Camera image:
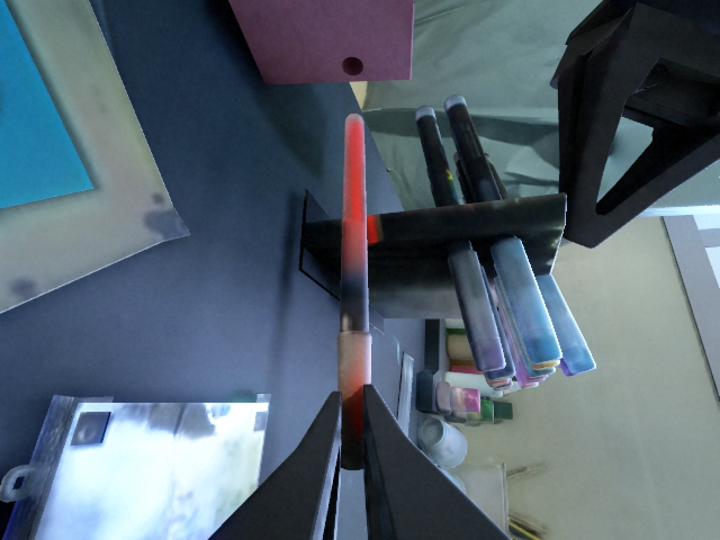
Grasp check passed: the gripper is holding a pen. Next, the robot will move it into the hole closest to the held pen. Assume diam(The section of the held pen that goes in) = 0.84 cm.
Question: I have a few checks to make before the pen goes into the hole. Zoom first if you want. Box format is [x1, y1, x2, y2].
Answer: [270, 50, 420, 200]
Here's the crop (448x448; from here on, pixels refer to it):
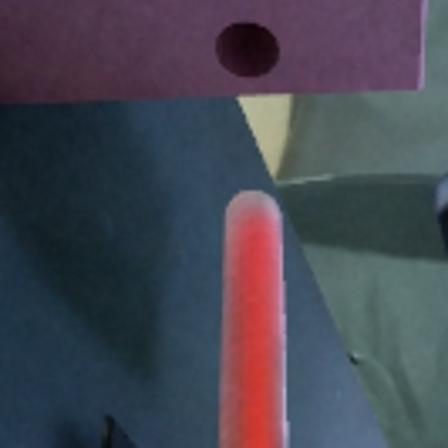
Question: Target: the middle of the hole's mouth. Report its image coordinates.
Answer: [247, 50]
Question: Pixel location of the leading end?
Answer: [253, 205]
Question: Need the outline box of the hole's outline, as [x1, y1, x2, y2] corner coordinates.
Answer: [215, 22, 279, 77]
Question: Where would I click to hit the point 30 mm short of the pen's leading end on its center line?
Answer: [252, 389]
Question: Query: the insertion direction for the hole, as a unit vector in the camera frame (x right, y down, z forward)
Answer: [0.07, -0.95, 0.31]
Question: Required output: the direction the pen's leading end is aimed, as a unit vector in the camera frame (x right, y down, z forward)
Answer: [0.00, -0.95, 0.32]
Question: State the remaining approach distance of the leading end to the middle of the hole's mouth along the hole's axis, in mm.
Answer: 25.3 mm
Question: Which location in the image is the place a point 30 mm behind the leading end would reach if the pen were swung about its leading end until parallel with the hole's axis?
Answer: [236, 390]
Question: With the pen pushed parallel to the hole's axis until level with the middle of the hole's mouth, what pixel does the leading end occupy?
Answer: [265, 66]
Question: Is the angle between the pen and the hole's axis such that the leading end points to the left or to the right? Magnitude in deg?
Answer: left, 4°
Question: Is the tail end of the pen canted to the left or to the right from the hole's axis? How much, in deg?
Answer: right, 4°
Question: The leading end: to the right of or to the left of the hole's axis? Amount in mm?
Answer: right, 2.9 mm
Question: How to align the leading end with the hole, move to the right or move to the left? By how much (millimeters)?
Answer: left, 2.9 mm
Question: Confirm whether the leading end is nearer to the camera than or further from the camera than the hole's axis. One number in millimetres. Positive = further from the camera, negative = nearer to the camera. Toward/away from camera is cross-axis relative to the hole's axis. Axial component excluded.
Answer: 2.3
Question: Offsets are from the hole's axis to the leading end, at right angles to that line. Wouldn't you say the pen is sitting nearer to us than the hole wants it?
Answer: No
